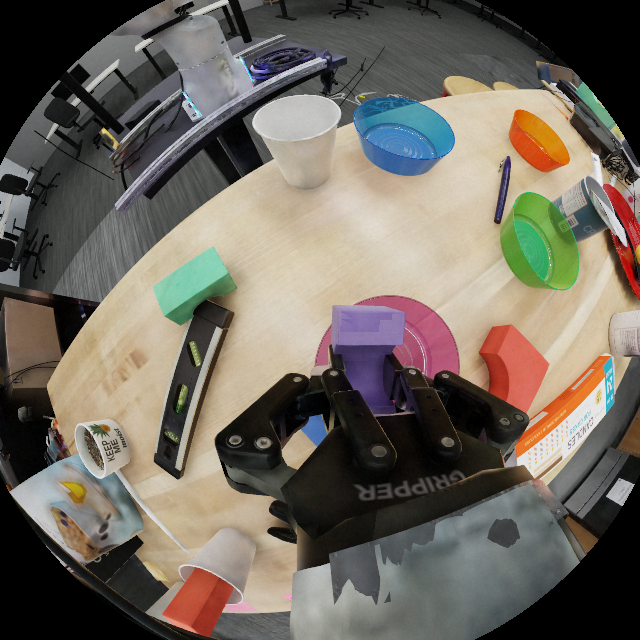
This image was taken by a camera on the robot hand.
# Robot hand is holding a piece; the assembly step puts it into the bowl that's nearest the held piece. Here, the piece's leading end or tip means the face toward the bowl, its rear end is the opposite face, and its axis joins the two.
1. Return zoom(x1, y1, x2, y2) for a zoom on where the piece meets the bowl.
zoom(210, 180, 580, 550)
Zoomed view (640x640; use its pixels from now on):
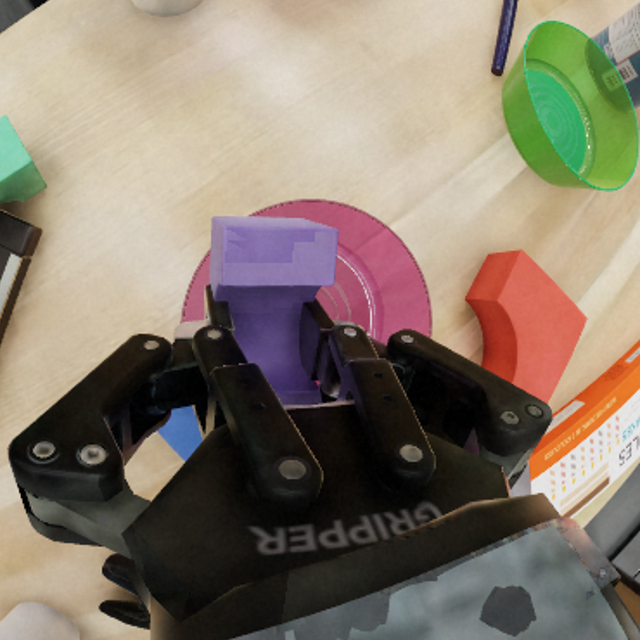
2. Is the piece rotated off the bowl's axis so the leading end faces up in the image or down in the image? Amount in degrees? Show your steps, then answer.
Leading end at (253, 308)
30 mm back along its center line: (269, 333)
If it were straight, that would be at (258, 313)
The difference has a component of 20.3 px down in the image
At about 2.9 px/mm, that's 20.3 / 2.9 = 7.0 mm
Its rear end leans asin(7.0 / 30) = 13° that way, so its leading end points up in the image
Final answer: 13 degrees up
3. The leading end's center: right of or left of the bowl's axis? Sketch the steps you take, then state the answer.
Leading end at (253, 308), bowl at (313, 331)
Gap along the axis ≈ 12.5 mm
Pushed straight in, it lands at (251, 306)
Its miss has a component of 62.4 px left
Scale that way ≈ 2.23 px/mm
Offset = 62.4 / 2.23 = 28.0 mm
Final answer: left
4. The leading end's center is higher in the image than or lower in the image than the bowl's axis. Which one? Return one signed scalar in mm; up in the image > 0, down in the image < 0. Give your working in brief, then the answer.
Leading end at (253, 308), bowl at (313, 331)
Gap along the axis ≈ 12.5 mm
Pushed straight in, it lands at (251, 306)
Its miss has a component of 26.1 px up in the image
Scale that way ≈ 2.25 px/mm
Offset = 26.1 / 2.25 = 11.6 mm
Final answer: 11.6
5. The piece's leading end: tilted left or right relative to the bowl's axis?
left
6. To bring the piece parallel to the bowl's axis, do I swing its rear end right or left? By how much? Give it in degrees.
8 degrees left
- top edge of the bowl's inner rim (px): (311, 201)
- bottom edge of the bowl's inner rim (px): (308, 453)
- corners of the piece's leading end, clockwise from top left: (211, 215), (303, 218), (288, 387), (204, 390)
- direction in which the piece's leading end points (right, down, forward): [-0.05, -0.14, 0.99]
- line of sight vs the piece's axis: 20 degrees
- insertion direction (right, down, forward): [0.09, 0.09, 0.99]
